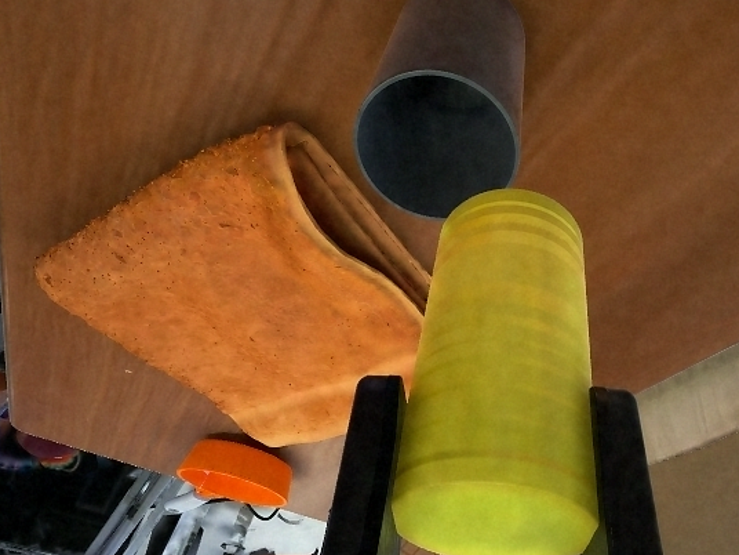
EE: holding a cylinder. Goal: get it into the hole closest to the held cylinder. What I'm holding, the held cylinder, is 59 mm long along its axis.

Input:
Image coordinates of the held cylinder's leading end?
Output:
(510, 248)

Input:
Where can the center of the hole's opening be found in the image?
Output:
(436, 154)

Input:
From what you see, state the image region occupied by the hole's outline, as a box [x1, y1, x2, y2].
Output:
[357, 75, 514, 217]

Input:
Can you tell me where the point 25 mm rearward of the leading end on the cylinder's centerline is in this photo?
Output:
(504, 340)

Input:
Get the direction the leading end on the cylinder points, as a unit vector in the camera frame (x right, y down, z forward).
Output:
[0.10, -0.77, 0.63]

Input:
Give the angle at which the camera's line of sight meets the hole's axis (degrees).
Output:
34

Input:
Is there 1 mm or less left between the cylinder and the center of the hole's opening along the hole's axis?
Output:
no

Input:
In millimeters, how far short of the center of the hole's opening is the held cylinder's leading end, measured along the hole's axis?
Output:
39.4 mm

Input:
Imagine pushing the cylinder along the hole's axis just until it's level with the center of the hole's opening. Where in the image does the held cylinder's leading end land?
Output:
(517, 142)

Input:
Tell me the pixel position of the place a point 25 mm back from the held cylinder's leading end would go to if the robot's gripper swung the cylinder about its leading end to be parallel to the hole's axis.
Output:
(503, 343)

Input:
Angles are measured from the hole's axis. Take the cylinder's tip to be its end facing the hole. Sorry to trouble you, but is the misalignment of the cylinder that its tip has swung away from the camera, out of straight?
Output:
Yes

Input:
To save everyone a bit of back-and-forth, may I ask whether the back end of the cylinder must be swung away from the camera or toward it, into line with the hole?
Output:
Away

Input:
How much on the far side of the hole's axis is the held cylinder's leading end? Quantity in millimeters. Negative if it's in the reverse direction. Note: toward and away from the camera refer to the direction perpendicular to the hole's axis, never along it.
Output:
-7.3

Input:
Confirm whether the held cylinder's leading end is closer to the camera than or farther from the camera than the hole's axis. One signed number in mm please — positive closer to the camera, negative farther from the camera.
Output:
7.3
